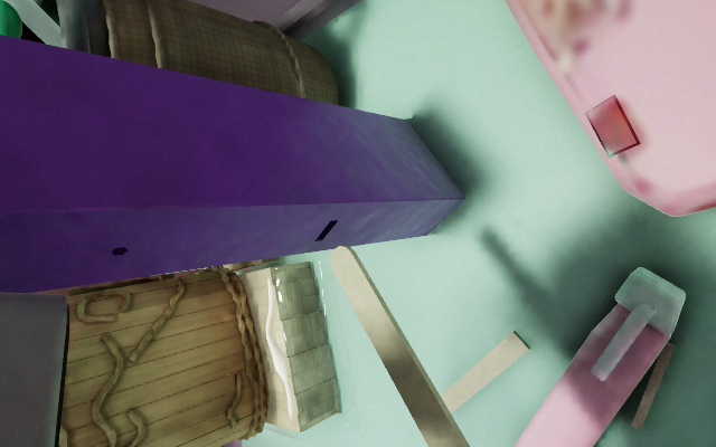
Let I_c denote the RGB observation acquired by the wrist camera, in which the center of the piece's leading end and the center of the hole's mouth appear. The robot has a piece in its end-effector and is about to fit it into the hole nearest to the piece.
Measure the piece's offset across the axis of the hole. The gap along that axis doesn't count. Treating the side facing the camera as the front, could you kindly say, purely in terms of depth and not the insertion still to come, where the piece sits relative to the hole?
In front of it
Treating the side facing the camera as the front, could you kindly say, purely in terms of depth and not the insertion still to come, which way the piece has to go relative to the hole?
Toward the back
